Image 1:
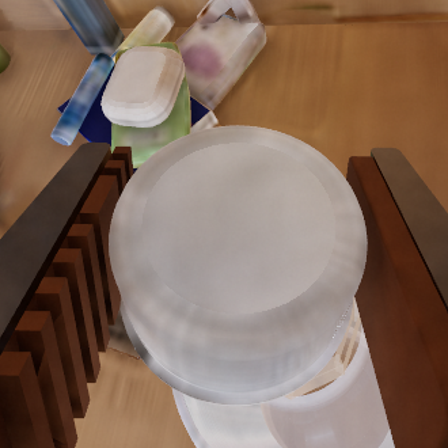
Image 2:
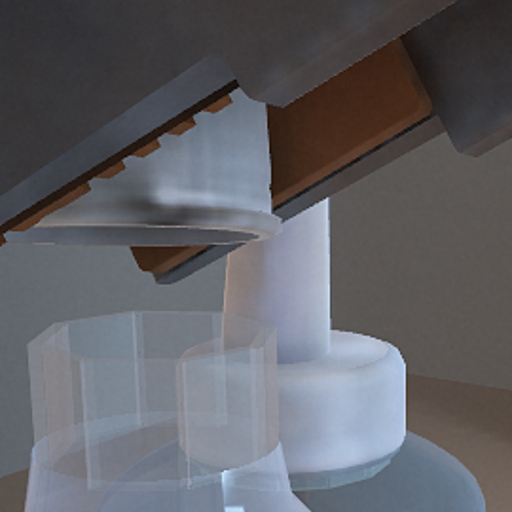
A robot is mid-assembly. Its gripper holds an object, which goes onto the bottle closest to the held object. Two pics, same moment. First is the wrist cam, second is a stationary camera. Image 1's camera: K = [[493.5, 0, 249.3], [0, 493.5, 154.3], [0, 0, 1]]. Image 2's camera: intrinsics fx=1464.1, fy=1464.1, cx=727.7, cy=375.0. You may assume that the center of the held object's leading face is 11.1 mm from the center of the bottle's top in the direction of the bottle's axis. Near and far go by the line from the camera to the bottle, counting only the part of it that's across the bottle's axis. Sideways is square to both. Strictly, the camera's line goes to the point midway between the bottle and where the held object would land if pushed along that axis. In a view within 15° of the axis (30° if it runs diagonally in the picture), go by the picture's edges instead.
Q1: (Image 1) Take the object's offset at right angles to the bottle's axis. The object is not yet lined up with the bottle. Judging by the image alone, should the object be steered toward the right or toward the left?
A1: Toward the right
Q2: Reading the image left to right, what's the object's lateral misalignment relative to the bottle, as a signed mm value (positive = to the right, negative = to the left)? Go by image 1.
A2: -4.2 mm
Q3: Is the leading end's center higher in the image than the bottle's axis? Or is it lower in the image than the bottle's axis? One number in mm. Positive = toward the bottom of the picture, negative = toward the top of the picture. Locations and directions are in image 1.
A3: -0.3
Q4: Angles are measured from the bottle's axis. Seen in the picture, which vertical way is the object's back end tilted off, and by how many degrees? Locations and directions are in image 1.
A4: Up, 6.9°
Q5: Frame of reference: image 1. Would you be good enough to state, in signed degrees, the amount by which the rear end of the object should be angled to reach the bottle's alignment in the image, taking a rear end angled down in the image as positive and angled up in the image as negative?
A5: +6.9°
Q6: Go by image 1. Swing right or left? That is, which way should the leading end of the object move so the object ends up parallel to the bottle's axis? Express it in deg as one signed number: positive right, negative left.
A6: 12.1
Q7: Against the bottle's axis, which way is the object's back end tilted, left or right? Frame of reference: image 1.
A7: right
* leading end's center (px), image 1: (237, 281)
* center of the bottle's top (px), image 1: (278, 302)
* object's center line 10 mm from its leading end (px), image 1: (238, 247)
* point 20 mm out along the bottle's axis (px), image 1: (257, 261)
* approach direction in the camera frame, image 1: [0.18, 0.49, 0.85]
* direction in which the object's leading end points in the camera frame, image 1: [-0.04, 0.60, 0.80]
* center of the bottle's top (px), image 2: (156, 335)
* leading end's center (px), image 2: (124, 236)
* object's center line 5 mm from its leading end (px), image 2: (122, 186)
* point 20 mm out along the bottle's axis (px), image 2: (147, 143)
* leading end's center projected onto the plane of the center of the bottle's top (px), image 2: (130, 343)
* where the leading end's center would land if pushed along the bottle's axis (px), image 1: (251, 301)
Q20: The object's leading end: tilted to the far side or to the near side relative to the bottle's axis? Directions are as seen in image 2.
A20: near side
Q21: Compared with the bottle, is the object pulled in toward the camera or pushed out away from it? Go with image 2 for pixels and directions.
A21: Pulled in
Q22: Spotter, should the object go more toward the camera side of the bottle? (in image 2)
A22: No
